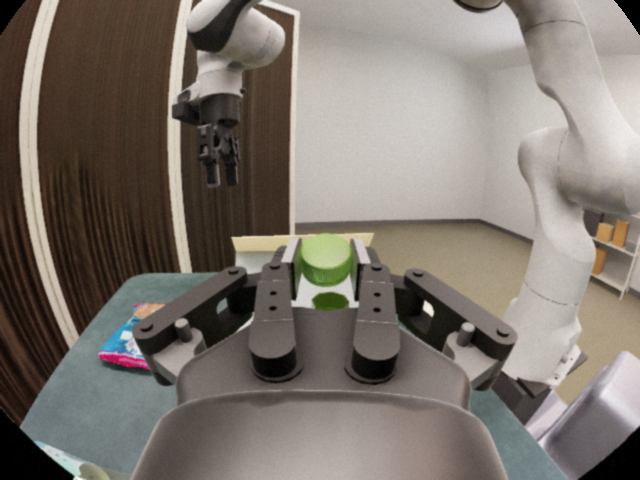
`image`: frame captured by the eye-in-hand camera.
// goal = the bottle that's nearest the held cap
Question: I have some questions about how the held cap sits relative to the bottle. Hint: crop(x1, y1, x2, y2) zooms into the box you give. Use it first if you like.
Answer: crop(290, 220, 390, 320)
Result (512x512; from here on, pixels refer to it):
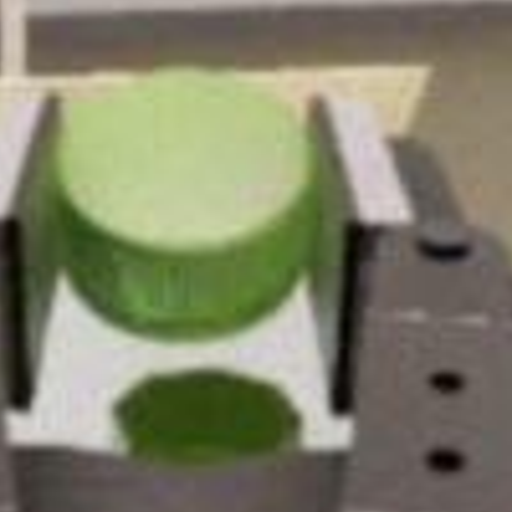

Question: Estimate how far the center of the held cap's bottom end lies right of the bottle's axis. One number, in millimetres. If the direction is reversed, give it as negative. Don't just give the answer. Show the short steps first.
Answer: Leading end at (183, 243), bottle at (207, 413)
Gap along the axis ≈ 23.8 mm
Pushed straight on, it lands at (177, 412)
Its miss has a component of 30.0 px left
Scale that way ≈ 7.82 px/mm
Offset = 30.0 / 7.82 = 3.8 mm
Final answer: -3.8

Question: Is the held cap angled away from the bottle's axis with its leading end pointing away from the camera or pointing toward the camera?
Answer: away
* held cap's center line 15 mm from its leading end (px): (183, 156)
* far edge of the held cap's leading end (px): (187, 154)
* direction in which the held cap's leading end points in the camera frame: [0.01, 0.73, 0.68]
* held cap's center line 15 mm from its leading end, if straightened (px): (187, 126)
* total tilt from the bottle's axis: 25 degrees
